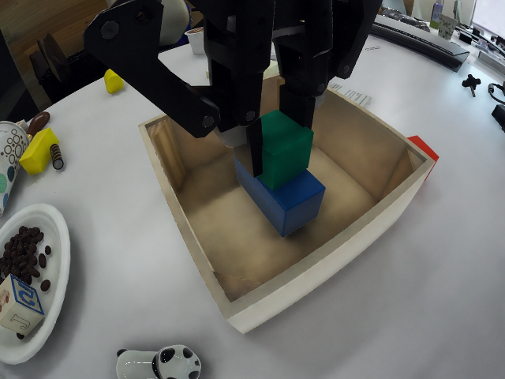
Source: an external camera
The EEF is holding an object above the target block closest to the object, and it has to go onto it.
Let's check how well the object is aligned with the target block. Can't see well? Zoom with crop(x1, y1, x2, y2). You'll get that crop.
crop(200, 70, 400, 270)
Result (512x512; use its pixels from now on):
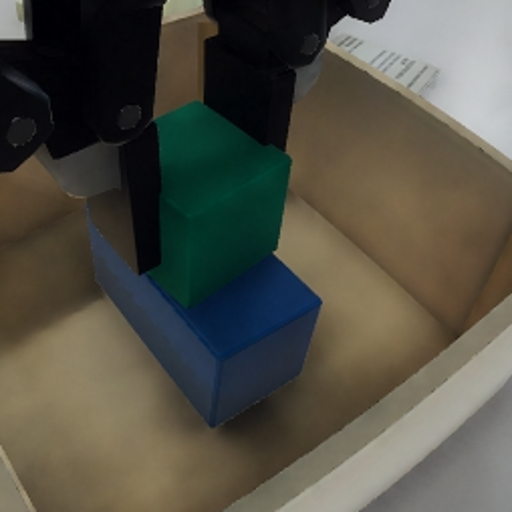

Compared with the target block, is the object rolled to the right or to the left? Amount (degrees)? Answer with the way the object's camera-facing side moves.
7° right

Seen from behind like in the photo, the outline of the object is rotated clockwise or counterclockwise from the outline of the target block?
counterclockwise

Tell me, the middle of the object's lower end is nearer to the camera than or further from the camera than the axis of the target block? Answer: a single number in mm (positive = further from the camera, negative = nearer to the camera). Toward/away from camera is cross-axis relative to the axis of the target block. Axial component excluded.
0.6

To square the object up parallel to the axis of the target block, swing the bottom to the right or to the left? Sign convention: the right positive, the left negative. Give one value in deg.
0

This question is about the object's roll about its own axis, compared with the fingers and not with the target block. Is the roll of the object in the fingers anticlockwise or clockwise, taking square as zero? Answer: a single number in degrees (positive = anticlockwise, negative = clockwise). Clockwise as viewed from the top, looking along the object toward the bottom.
5

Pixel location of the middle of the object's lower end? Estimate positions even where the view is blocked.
[192, 242]

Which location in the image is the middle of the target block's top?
[195, 246]

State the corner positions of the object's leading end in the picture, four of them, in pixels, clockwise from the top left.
[106, 236], [195, 185], [279, 248], [187, 311]

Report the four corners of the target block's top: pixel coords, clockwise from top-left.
[82, 201], [176, 160], [325, 300], [219, 363]

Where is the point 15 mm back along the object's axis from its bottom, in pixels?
[193, 195]

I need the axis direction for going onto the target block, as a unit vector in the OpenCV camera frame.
[0.06, 0.63, 0.78]

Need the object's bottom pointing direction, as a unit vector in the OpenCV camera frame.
[0.06, 0.62, 0.78]

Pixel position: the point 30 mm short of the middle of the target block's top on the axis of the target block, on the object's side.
[196, 144]

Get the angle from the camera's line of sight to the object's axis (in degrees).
44

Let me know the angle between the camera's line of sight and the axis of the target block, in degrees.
44

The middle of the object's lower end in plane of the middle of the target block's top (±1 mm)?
yes

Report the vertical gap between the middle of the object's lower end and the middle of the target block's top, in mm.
0.7

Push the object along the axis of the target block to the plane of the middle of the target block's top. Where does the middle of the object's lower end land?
[192, 244]
